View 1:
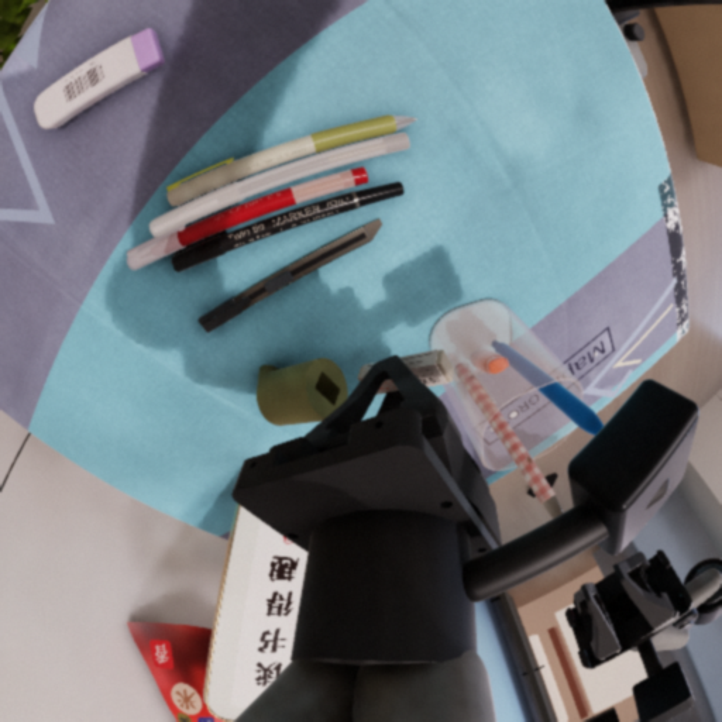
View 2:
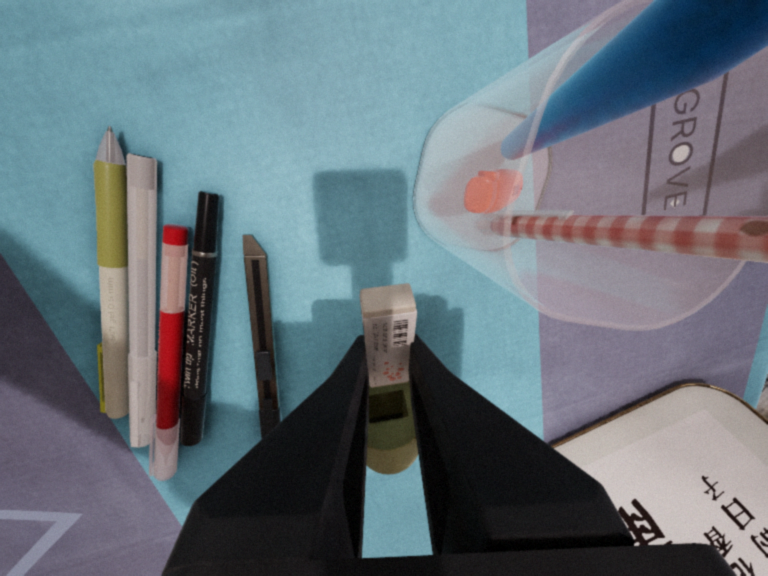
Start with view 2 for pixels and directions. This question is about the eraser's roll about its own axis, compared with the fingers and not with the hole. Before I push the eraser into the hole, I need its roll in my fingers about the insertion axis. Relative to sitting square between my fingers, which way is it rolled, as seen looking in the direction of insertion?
Counterclockwise
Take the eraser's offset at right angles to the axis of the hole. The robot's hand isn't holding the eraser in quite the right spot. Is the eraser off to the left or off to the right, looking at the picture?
It's off to the right.
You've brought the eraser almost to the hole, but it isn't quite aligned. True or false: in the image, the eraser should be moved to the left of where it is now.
True
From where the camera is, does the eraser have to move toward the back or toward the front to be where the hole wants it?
front
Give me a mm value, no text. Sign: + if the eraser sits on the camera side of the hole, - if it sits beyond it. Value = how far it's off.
-2.6
